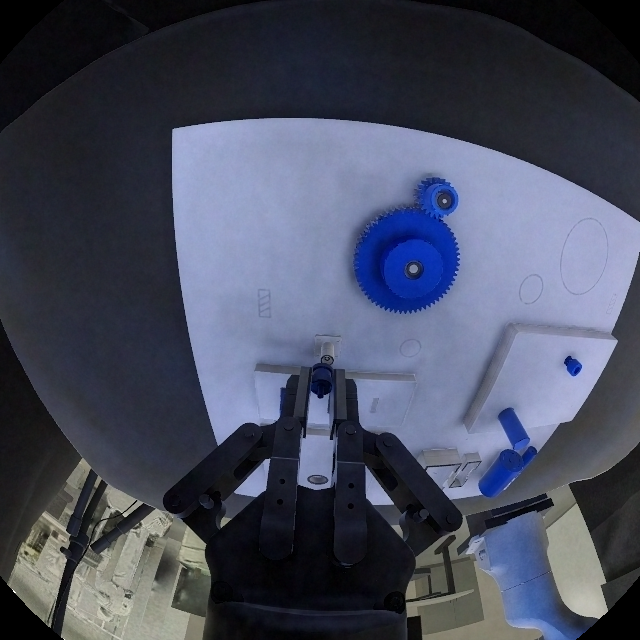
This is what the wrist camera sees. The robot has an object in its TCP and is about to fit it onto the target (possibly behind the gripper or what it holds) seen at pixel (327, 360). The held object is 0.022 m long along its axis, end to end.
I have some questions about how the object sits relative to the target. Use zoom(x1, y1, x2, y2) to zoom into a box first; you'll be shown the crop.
zoom(270, 320, 370, 420)
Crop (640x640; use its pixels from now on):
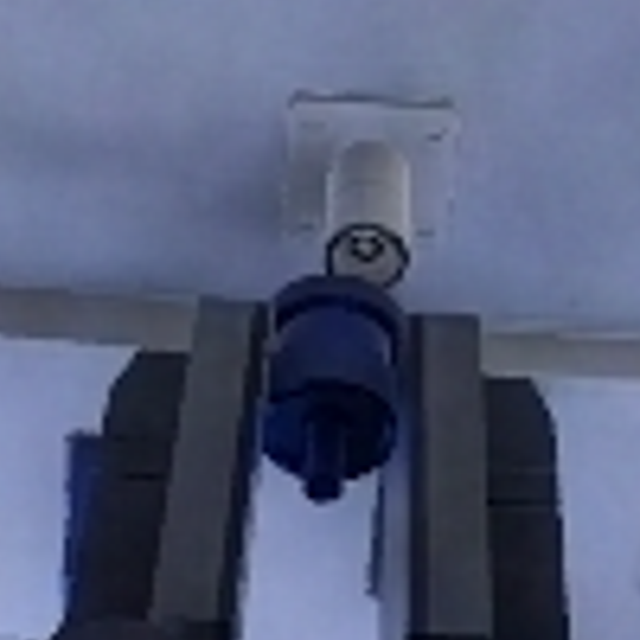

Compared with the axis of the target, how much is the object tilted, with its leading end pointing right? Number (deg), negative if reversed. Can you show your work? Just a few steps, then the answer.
Leading end at (334, 325)
20 mm back along its center line: (324, 472)
If it were straight, that would be at (325, 463)
The difference has a component of 1.1 px left
At about 11.13 px/mm, that's 1.1 / 11.13 = 0.1 mm
Its rear end leans asin(0.1 / 20) = 0° that way
=> 0

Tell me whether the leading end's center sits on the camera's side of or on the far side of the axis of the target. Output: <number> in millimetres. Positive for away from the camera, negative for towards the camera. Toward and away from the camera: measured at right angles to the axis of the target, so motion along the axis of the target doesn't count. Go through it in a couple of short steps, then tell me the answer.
Leading end at (334, 325), target at (366, 261)
Gap along the axis ≈ 2.0 mm
Pushed straight on, it lands at (334, 313)
Its miss has a component of 53.8 px away from the camera
Scale that way ≈ 8.05 px/mm
Offset = 53.8 / 8.05 = 6.7 mm
=> 6.7

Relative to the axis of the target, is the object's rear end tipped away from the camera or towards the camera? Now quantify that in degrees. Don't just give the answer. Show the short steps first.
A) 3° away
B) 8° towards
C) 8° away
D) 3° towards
If it were straight, the object would be seen about 39° from end-on
It's seen about 42° from end-on
Its rear end leans 42 - 39 = 3° away from the camera, so its leading end points towards the camera
=> A

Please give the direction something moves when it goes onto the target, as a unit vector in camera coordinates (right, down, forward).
[0.05, -0.47, 0.88]
